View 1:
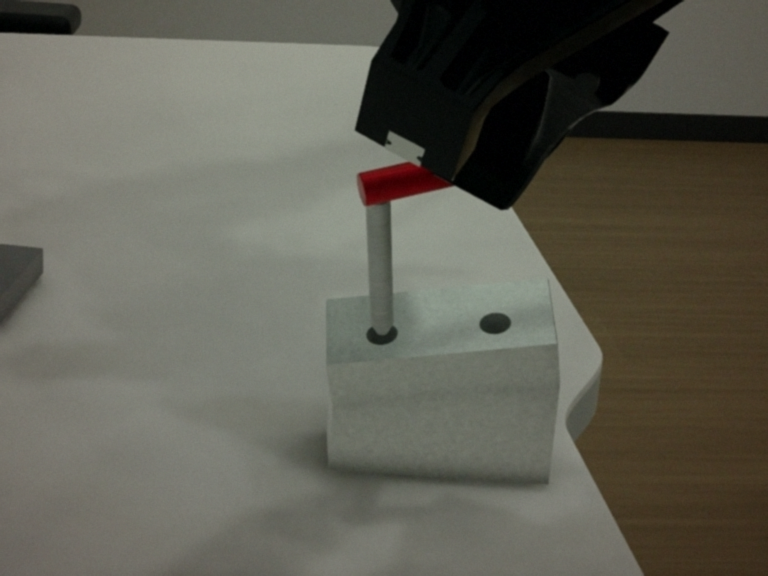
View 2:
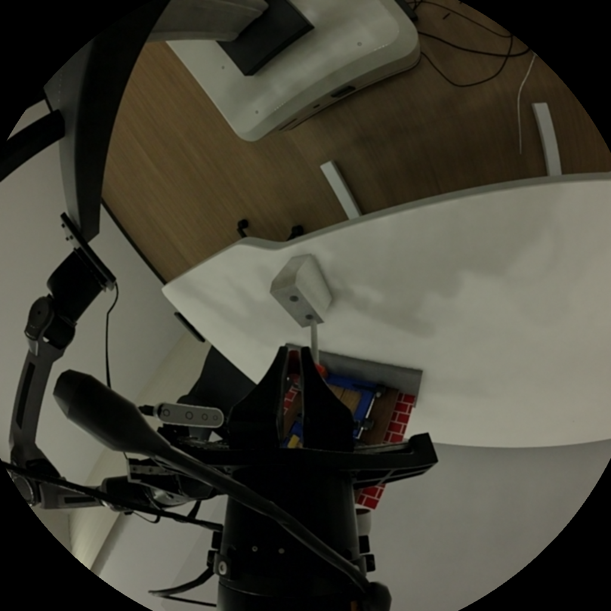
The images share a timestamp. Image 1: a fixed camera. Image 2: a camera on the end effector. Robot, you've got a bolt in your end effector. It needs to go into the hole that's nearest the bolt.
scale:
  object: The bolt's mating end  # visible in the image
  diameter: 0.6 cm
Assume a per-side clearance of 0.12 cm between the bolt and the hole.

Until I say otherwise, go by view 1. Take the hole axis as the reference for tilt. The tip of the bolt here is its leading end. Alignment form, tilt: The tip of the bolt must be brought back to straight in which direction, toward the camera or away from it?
The tip must be brought back 7° toward the camera.

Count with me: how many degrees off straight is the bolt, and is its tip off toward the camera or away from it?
7 degrees, away from the camera.

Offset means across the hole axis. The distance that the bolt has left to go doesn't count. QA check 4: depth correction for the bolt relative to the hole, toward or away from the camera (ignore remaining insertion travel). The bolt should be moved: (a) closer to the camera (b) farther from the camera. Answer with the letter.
b

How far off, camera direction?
5.2 mm too close to the camera.

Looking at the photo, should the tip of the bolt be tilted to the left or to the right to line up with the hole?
To the right.
